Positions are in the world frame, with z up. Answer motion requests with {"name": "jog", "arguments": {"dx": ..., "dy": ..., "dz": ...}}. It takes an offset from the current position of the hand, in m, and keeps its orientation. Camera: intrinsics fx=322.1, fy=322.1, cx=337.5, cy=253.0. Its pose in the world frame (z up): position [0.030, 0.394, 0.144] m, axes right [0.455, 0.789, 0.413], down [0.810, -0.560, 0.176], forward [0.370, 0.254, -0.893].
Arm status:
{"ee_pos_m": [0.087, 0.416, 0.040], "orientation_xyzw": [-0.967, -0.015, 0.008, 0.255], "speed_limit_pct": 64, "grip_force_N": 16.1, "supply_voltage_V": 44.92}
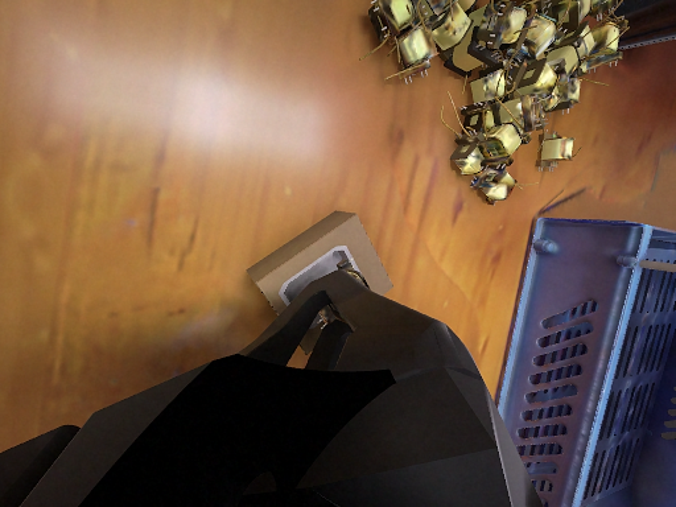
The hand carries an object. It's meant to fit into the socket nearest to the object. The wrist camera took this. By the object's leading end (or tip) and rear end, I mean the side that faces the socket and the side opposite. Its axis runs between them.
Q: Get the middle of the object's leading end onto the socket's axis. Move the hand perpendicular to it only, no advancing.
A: {"name": "jog", "arguments": {"dx": 0.003, "dy": 0.000, "dz": 0.000}}
